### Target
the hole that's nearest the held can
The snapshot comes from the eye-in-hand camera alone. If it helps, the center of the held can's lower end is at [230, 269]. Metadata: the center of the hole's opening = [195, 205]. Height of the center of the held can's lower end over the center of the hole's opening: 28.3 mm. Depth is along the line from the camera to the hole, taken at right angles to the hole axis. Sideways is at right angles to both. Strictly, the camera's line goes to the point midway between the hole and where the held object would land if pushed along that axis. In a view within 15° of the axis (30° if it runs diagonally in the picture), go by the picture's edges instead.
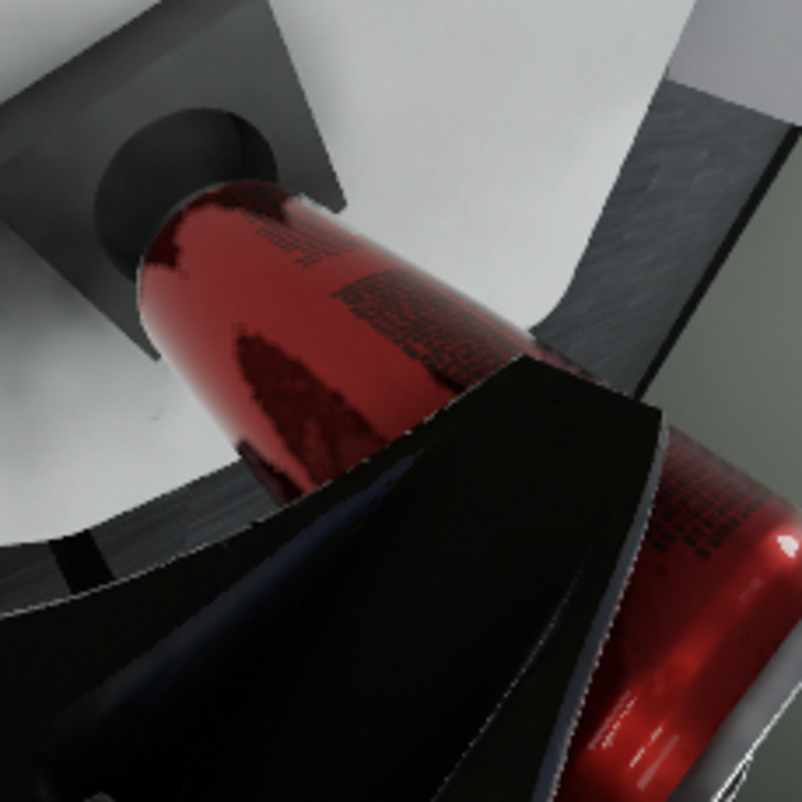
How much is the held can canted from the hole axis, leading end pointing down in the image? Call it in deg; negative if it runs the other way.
1
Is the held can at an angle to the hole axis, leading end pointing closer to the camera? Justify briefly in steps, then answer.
Leading end at [230, 269]
50 mm back along its center line: [325, 357]
If it were straight, that would be at [336, 372]
The difference has a component of 16.4 px closer to the camera
At about 2.32 px/mm, that's 16.4 / 2.32 = 7.1 mm
Its tail end leans asin(7.1 / 50) = 8° that way, so its leading end points farther from the camera
Answer: No
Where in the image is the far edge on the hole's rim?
[246, 255]
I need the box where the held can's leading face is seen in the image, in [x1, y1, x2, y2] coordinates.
[135, 178, 308, 349]
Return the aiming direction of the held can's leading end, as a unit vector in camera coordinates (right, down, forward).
[-0.60, -0.45, 0.66]
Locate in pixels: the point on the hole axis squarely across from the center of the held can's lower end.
[243, 248]
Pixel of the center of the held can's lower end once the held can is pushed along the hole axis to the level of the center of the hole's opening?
[183, 224]
